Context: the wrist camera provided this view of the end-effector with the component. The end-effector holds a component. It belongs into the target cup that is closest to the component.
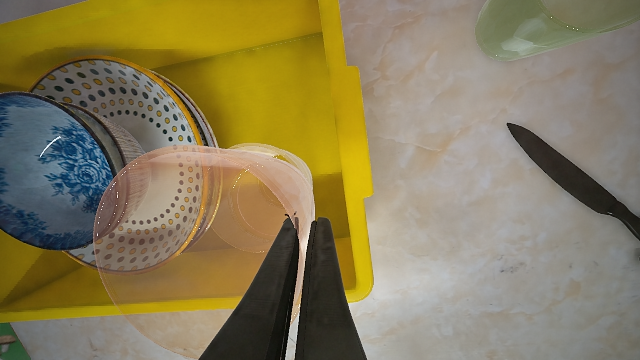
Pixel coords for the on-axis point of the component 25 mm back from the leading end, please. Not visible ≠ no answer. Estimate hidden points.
[259, 210]
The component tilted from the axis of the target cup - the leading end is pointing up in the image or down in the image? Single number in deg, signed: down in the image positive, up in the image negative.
-0.7
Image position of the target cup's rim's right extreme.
[306, 201]
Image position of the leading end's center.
[272, 201]
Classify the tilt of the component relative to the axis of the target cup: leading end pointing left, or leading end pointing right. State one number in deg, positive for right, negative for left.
-0.1
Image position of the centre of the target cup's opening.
[253, 199]
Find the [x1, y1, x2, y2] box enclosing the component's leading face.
[231, 158, 314, 241]
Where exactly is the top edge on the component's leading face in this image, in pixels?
[270, 158]
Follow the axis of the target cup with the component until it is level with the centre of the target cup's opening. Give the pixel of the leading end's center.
[273, 200]
